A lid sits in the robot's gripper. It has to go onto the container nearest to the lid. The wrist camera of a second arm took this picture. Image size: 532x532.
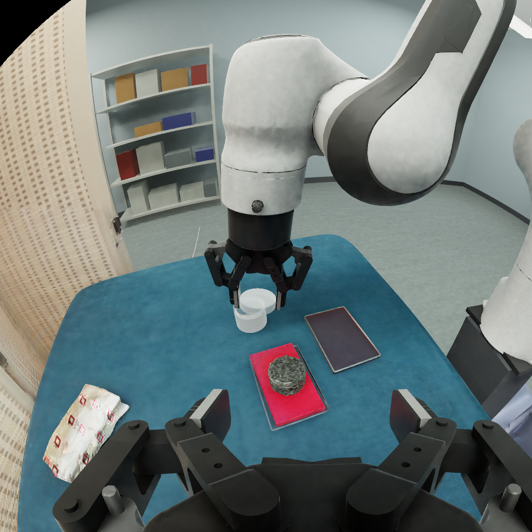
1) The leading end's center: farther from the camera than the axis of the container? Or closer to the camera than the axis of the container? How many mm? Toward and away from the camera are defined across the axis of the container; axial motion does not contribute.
Unclear from this view: somewhere between 26.0 mm closer and 15.0 mm closer. I'd look again from closer, or from another side.
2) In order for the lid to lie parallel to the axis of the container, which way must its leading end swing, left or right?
Right
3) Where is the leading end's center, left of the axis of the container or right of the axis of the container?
Right
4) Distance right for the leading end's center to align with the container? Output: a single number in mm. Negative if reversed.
-13.5
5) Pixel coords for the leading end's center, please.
(257, 304)
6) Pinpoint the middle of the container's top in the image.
(249, 306)
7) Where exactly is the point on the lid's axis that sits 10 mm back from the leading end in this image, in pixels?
(257, 299)
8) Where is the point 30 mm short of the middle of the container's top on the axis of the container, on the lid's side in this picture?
(246, 290)
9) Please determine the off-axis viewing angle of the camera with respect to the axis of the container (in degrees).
51
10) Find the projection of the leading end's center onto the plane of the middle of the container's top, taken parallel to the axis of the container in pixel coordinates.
(259, 313)
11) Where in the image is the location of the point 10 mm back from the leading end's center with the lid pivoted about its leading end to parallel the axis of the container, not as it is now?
(257, 299)
